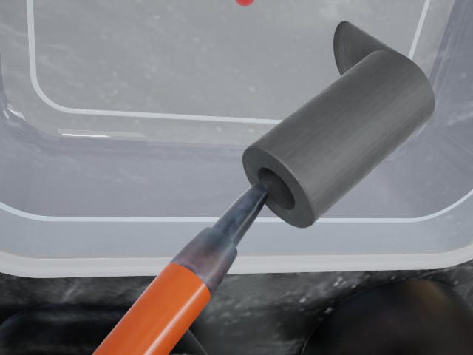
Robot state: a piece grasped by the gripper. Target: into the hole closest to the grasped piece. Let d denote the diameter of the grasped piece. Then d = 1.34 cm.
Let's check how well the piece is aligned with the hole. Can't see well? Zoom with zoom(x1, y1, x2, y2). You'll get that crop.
zoom(40, 85, 310, 355)
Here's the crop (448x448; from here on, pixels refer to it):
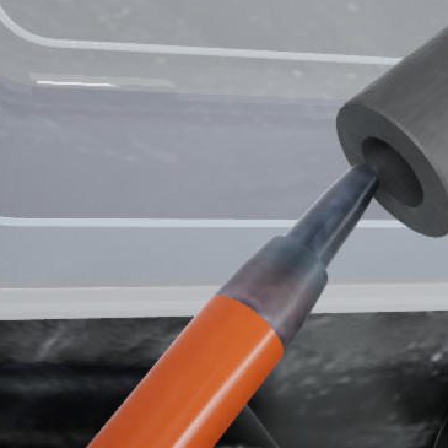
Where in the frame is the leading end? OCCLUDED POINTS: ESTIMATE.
(372, 167)
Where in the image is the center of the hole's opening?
(391, 172)
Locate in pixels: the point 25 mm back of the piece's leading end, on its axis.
(289, 272)
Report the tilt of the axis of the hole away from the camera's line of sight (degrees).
66
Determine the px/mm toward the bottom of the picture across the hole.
6.0
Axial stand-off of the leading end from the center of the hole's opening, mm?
1.3 mm
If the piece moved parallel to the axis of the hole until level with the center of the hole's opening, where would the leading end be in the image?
(377, 163)
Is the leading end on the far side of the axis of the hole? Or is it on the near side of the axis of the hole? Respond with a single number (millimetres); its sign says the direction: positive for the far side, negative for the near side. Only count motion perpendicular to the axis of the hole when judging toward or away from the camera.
2.1
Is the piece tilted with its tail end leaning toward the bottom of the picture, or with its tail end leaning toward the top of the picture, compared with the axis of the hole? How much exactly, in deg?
10° down
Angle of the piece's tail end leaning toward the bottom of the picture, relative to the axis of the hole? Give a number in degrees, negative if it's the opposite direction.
10
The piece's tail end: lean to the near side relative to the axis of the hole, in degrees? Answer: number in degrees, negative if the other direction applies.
13
